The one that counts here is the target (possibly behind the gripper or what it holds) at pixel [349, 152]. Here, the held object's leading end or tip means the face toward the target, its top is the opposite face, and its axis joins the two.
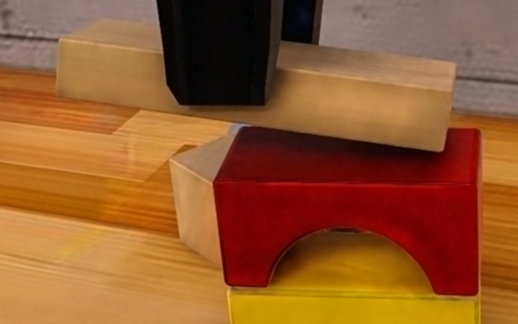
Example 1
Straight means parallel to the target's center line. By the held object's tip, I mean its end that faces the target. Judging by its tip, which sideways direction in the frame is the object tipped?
Left
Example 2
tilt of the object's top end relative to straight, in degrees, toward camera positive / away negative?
-9.4°
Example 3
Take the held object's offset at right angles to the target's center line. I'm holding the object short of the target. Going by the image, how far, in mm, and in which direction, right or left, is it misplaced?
21 mm, left
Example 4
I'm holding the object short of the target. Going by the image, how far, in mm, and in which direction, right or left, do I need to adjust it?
21 mm, right
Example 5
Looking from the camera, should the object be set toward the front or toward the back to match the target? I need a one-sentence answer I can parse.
It should be set toward the front.
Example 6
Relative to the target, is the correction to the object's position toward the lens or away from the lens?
Toward the lens
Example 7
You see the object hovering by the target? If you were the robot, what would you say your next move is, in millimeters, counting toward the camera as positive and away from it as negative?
+4 mm
